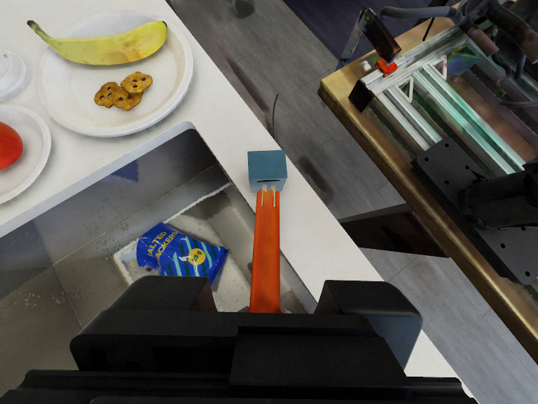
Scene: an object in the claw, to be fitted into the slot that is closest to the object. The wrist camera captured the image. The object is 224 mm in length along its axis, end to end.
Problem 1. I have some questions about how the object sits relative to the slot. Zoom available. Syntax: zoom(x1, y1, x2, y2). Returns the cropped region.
zoom(230, 160, 340, 270)
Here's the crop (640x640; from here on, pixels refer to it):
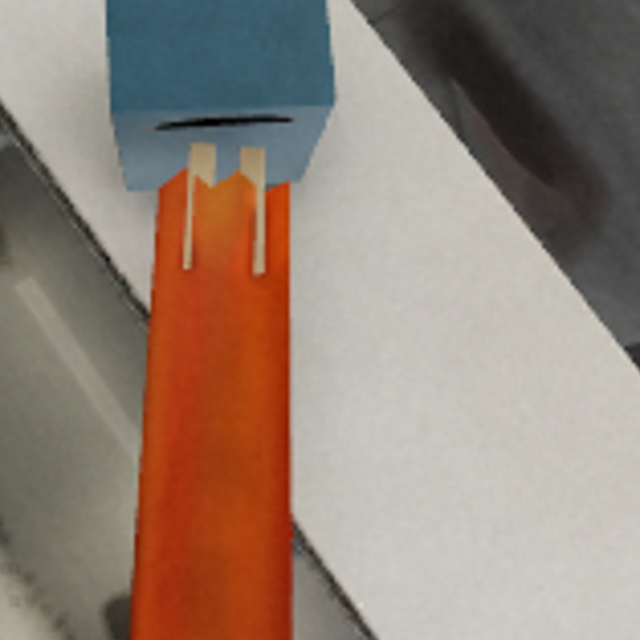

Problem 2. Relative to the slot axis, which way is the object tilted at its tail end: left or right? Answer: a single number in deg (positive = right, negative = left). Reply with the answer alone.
-5

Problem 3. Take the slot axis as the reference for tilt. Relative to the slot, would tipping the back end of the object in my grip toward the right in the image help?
Yes

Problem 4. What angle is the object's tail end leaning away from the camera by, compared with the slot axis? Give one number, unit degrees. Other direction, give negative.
-17

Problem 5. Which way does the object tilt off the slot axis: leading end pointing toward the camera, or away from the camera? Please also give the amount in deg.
Away, 17 degrees

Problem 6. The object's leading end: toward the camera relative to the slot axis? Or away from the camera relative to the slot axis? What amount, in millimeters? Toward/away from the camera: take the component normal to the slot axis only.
Unclear from this view: somewhere between 1 mm away and 12 mm away. I'd look again from closer, or from another side.

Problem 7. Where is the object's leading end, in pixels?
(227, 149)

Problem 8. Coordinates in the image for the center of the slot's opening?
(224, 121)

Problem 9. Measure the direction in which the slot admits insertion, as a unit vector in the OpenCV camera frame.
[-0.07, -0.98, 0.20]

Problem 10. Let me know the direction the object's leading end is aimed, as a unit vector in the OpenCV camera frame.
[0.03, -0.88, 0.47]

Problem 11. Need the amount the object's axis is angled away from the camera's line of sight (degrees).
57 degrees

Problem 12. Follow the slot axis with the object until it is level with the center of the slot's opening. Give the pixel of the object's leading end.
(225, 127)

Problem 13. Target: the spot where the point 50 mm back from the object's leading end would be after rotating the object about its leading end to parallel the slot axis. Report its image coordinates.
(245, 403)
